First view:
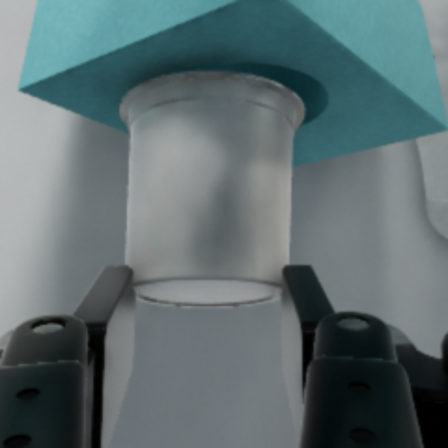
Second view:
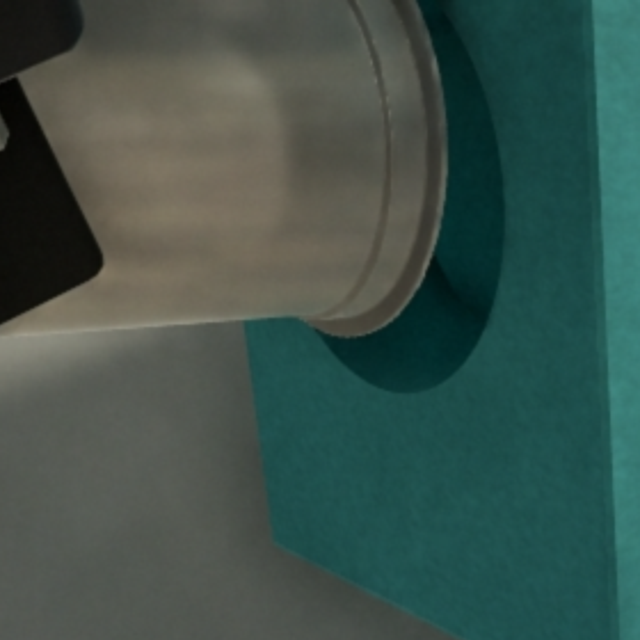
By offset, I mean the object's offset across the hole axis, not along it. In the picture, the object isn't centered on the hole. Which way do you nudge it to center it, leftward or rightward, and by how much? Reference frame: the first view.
Rightward, 5.9 mm
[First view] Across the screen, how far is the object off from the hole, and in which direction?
5.9 mm to the left
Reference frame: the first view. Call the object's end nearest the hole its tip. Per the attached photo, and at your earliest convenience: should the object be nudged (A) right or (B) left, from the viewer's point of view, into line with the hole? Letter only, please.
A
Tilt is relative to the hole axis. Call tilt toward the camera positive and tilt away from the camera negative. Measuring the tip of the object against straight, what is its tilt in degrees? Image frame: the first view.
-2°
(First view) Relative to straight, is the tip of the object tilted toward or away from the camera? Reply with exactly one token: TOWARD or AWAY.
AWAY
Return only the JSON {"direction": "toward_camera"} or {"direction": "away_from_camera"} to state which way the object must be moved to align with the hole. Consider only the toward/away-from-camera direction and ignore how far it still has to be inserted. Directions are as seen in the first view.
{"direction": "away_from_camera"}
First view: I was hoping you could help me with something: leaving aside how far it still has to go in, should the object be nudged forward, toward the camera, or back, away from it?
back
